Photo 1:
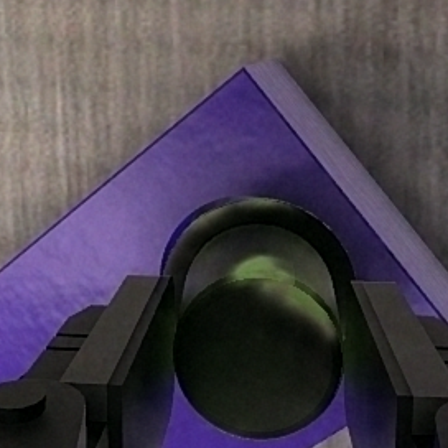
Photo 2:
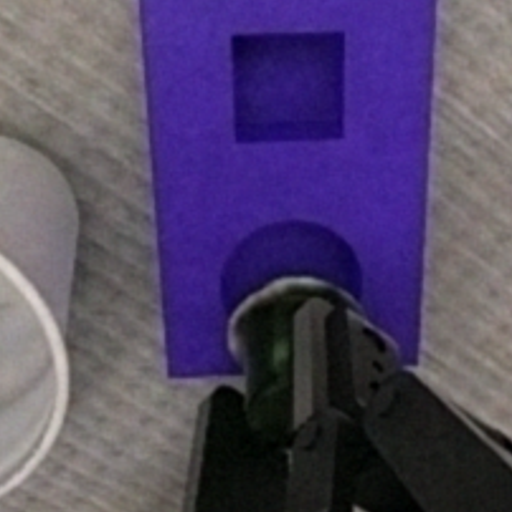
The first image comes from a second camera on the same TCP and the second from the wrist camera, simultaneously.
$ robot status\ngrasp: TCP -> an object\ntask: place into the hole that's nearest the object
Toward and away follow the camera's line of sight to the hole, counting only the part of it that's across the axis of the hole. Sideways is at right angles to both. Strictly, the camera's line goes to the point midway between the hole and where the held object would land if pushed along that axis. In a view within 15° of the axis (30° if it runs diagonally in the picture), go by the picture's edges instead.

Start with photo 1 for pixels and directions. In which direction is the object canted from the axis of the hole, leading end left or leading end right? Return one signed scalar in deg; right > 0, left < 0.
-8

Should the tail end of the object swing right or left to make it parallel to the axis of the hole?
left

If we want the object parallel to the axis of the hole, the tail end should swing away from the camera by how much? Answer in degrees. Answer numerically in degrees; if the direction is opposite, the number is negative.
8

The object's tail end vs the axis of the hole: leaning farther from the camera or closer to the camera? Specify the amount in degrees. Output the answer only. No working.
closer, 8°

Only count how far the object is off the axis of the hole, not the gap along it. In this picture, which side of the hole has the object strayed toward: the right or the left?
It has strayed toward the right.

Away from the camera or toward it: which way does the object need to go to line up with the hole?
away

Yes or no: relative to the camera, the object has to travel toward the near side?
No
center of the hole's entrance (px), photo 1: (248, 287)
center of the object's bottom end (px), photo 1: (258, 293)
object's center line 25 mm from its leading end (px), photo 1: (258, 350)
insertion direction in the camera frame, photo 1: [0.24, -0.13, 0.96]
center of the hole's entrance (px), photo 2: (291, 286)
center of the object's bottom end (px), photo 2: (297, 332)
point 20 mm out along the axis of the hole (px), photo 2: (298, 325)
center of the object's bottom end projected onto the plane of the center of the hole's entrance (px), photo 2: (293, 306)
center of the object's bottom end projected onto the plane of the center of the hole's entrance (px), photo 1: (270, 268)

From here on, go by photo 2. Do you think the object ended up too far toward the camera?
No
